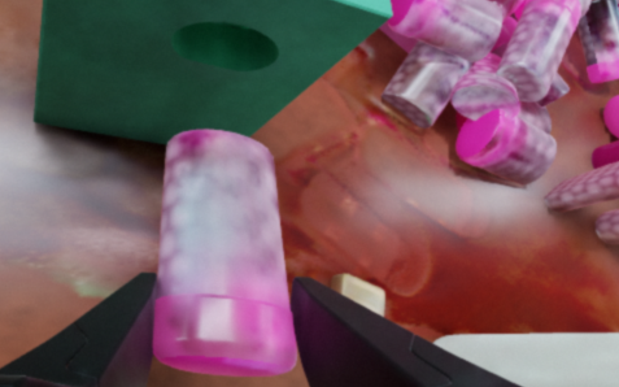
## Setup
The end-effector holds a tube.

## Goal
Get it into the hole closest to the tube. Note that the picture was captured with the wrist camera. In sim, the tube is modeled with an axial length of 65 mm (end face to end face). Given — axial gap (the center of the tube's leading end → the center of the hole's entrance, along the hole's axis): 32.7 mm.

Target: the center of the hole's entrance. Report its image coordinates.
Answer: [227, 47]
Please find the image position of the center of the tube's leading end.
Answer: [222, 150]
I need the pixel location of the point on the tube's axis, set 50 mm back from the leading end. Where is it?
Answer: [226, 309]
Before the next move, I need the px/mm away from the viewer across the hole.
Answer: 2.0
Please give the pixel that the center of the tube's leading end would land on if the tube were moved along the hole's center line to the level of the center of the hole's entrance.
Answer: [221, 62]
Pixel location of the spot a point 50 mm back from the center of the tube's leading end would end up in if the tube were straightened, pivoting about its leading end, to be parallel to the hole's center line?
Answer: [225, 315]
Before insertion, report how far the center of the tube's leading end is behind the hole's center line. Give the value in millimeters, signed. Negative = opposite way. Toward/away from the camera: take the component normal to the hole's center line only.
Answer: 8
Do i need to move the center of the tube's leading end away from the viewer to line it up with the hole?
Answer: no
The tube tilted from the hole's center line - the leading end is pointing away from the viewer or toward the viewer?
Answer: away
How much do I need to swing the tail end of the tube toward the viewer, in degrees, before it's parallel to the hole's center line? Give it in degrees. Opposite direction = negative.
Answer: -12
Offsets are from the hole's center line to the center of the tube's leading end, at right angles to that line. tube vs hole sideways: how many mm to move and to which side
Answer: 2 mm, right
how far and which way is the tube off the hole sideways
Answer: 2 mm left
